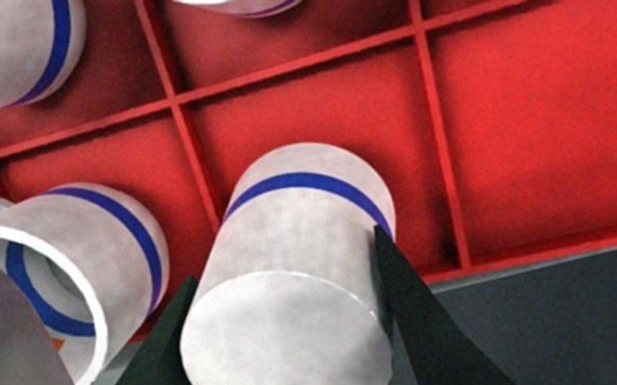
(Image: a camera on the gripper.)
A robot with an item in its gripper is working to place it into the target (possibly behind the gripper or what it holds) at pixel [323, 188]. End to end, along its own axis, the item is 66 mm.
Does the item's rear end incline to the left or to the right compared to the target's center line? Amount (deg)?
4° right
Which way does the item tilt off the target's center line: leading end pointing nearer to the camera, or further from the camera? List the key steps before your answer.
If it were straight, the item would be seen about 19° from end-on
It's seen about 26° from end-on
Its rear end leans 26 - 19 = 7° further from the camera, so its leading end points nearer to the camera
Answer: nearer
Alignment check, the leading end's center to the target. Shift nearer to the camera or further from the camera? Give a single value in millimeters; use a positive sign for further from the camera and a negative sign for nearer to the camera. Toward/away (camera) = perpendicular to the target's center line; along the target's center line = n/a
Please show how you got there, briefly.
Leading end at [311, 222], target at [323, 188]
Gap along the axis ≈ 9.4 mm
Pushed straight in, it lands at [314, 214]
Its miss has a component of 27.4 px further from the camera
Scale that way ≈ 2.95 px/mm
Offset = 27.4 / 2.95 = 9.3 mm
Answer: -9.3
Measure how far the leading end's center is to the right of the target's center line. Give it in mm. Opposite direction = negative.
0.0
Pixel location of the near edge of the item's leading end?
[338, 146]
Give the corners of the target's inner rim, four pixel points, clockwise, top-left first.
[177, 103], [415, 32], [462, 269], [249, 312]
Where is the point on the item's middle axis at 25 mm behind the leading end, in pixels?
[303, 262]
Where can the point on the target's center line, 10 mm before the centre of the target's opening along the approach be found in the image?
[320, 196]
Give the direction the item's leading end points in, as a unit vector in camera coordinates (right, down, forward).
[0.10, -0.48, 0.87]
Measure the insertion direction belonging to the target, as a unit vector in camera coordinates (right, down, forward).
[0.12, -0.34, 0.93]
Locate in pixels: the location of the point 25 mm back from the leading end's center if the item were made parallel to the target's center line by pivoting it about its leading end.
[301, 250]
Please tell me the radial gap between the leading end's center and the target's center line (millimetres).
9.3
